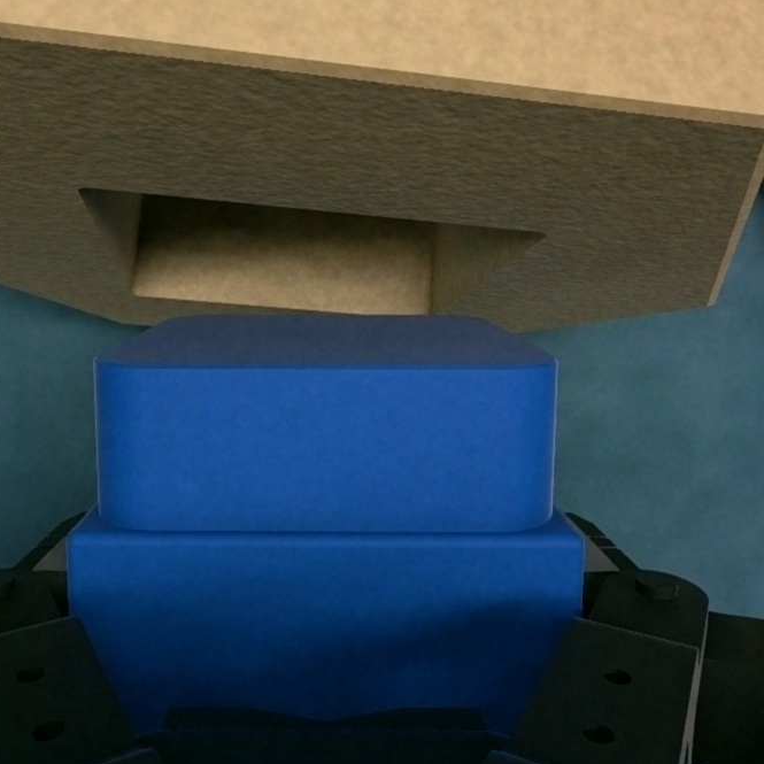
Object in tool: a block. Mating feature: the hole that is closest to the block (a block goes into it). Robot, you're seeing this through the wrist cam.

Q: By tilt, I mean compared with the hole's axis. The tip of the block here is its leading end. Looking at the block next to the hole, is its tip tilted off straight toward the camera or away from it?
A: Its tip is tilted off toward the camera.
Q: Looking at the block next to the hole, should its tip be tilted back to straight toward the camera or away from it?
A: Its tip should be tilted back away from the camera.
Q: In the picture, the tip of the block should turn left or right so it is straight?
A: right
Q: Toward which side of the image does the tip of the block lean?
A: Left
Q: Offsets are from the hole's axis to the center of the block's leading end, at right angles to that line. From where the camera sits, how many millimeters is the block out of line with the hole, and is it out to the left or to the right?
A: 5.2 mm, to the right
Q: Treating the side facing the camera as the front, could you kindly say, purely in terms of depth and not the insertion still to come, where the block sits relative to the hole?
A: In front of it
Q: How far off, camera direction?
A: 14.5 mm too close to the camera.
